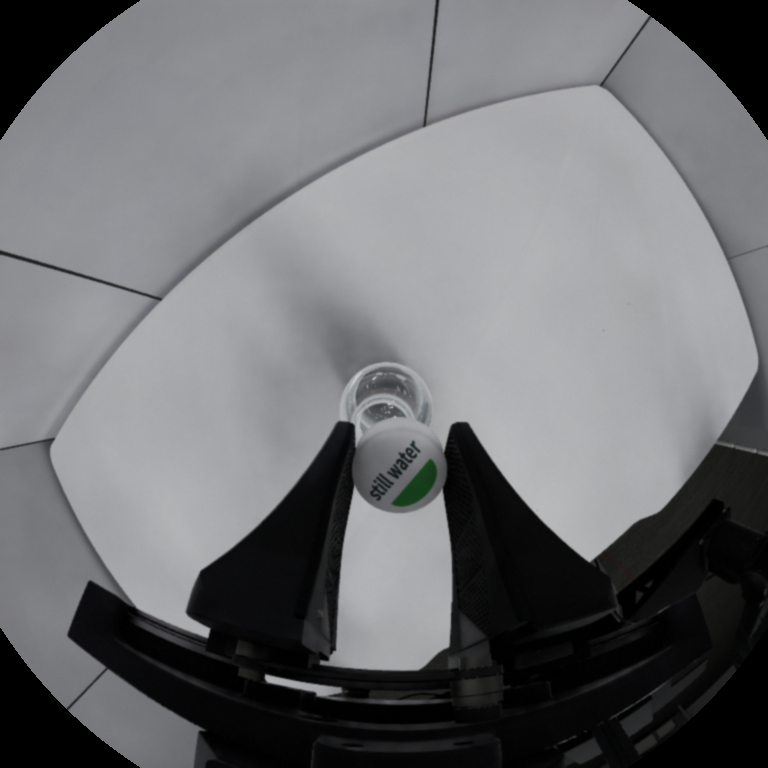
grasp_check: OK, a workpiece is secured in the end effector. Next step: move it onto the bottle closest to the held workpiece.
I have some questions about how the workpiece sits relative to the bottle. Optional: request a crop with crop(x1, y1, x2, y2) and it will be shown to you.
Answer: crop(330, 360, 490, 520)
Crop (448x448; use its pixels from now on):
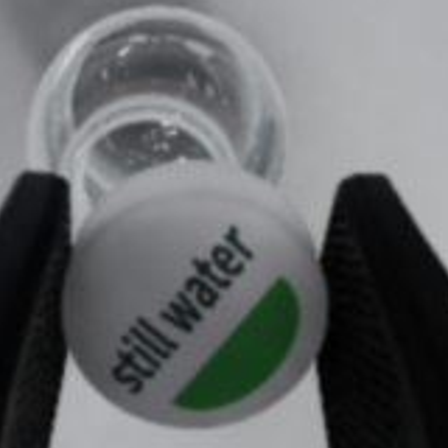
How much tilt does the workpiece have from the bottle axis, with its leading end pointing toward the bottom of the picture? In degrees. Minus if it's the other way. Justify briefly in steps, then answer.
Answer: Leading end at (194, 279)
10 mm back along its center line: (194, 313)
If it were straight, that would be at (195, 302)
The difference has a component of 11.2 px toward the bottom of the picture
At about 8.2 px/mm, that's 11.2 / 8.2 = 1.4 mm
Its back end leans asin(1.4 / 10) = 8° that way, so its leading end points toward the top of the picture
Final answer: -8
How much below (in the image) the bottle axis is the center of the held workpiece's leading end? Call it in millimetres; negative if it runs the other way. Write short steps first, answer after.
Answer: Leading end at (194, 279), bottle at (147, 198)
Gap along the axis ≈ 14.1 mm
Pushed straight on, it lands at (191, 252)
Its miss has a component of 53.6 px toward the bottom of the picture
Scale that way ≈ 6.91 px/mm
Offset = 53.6 / 6.91 = 7.8 mm
Final answer: 7.8
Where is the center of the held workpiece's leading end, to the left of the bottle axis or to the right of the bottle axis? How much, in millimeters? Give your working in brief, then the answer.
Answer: Leading end at (194, 279), bottle at (147, 198)
Gap along the axis ≈ 14.1 mm
Pushed straight on, it lands at (191, 252)
Its miss has a component of 44.7 px to the right
Scale that way ≈ 7.1 px/mm
Offset = 44.7 / 7.1 = 6.3 mm
Final answer: Right, 6.3 mm
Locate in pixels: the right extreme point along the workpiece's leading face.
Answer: (317, 278)
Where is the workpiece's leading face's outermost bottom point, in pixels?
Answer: (192, 385)
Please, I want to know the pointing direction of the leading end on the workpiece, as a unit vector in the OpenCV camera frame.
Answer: [0.04, -0.17, 0.99]
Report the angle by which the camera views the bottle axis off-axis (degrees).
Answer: 11°
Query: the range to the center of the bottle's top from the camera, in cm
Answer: 12.3 cm
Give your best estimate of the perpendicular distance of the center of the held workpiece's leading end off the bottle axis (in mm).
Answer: 10.0 mm
